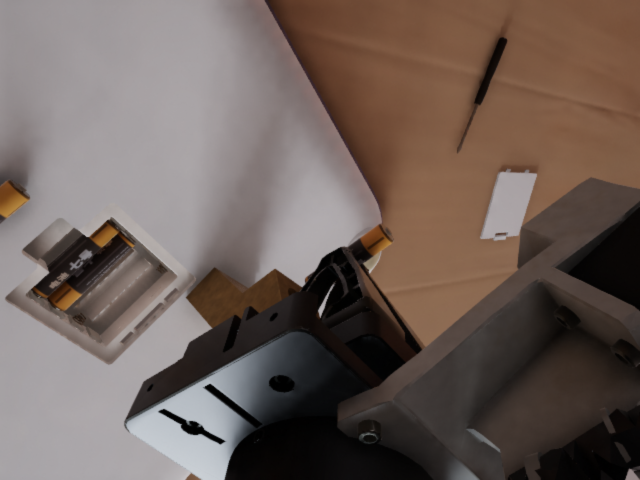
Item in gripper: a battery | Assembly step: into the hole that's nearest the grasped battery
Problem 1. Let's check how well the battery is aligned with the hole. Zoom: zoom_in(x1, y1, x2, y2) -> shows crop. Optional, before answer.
zoom_in(270, 220, 400, 350)
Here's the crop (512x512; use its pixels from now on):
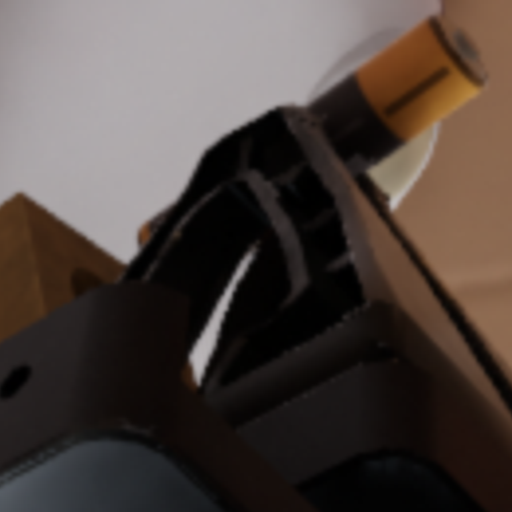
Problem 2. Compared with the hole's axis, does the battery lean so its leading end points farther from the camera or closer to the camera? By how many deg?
0.3° farther
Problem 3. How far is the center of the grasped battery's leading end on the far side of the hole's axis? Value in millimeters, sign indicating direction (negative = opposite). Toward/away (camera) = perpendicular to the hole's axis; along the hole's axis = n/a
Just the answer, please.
3
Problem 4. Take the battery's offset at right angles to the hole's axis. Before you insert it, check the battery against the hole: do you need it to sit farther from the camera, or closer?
Closer
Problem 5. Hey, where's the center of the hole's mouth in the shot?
(101, 306)
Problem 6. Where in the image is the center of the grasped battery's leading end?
(162, 263)
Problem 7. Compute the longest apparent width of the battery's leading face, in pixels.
87
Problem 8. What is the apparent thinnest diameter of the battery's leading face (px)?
32
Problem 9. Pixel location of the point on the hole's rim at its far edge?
(116, 295)
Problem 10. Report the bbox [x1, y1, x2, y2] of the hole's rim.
[70, 267, 131, 345]
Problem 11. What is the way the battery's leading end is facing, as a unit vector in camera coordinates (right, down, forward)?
[-0.76, 0.57, 0.30]
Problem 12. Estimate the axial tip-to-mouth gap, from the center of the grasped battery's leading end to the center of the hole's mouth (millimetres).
8
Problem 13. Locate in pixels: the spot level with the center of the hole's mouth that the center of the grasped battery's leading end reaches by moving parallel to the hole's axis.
(110, 301)
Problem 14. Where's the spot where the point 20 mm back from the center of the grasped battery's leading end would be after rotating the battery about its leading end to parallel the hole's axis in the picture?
(295, 167)
